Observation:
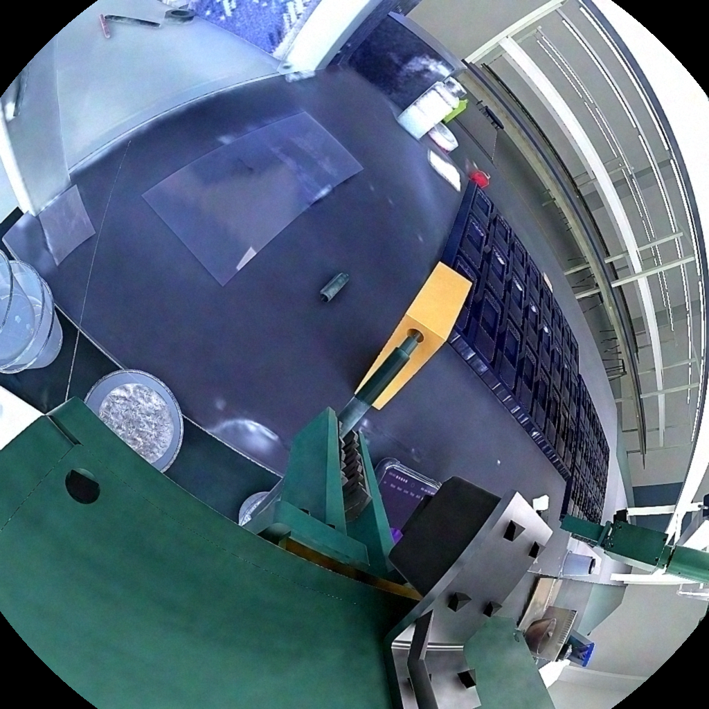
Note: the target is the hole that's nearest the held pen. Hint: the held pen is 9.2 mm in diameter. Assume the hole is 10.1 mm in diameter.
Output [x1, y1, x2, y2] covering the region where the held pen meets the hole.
[370, 280, 480, 390]
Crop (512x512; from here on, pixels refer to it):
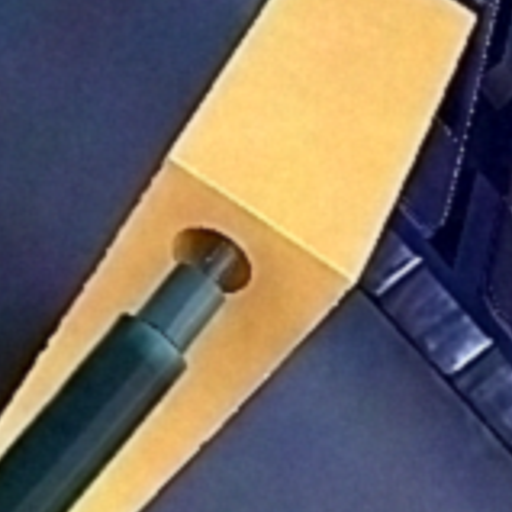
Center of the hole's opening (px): (211, 260)
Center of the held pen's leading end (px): (231, 246)
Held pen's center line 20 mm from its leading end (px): (117, 385)
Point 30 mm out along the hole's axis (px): (98, 450)
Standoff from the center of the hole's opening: 5 mm
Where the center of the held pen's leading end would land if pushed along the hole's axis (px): (248, 216)
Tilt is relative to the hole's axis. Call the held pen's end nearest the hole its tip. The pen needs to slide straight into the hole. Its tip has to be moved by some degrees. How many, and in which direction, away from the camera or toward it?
21 degrees, away from the camera.
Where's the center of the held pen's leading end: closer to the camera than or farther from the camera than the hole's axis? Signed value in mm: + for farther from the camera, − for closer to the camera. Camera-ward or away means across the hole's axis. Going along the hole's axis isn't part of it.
-10
